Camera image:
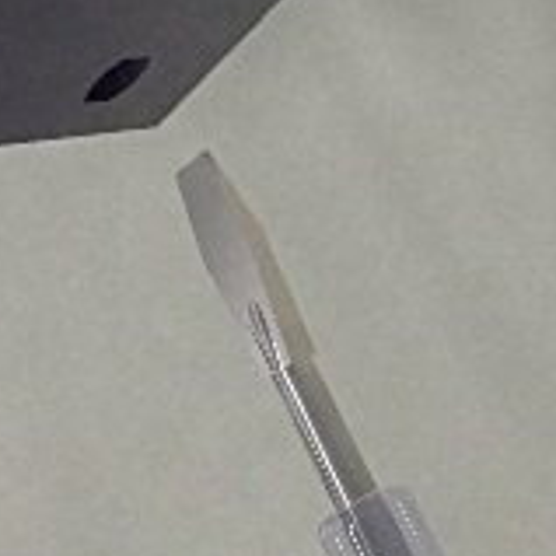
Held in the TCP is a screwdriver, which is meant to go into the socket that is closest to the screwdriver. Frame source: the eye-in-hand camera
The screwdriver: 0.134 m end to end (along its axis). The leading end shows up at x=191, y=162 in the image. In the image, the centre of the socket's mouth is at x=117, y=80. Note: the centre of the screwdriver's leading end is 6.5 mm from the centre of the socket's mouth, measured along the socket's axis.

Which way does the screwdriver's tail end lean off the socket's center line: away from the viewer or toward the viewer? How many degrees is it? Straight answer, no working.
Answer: away, 5 deg
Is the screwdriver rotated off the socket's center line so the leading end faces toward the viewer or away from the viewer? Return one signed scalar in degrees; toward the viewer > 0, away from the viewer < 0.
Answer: 5
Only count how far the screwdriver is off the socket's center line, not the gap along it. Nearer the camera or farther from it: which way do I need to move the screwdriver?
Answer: Nearer the camera.
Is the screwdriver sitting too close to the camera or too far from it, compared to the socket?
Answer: Too far
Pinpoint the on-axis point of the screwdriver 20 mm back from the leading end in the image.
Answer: x=337, y=459
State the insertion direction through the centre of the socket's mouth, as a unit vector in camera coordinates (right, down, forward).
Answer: [-0.44, -0.83, 0.33]
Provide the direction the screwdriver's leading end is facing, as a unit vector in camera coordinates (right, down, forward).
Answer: [-0.44, -0.86, 0.26]
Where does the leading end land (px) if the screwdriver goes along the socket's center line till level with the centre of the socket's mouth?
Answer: x=148, y=76
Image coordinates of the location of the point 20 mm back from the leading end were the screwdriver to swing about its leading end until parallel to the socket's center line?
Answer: x=338, y=456
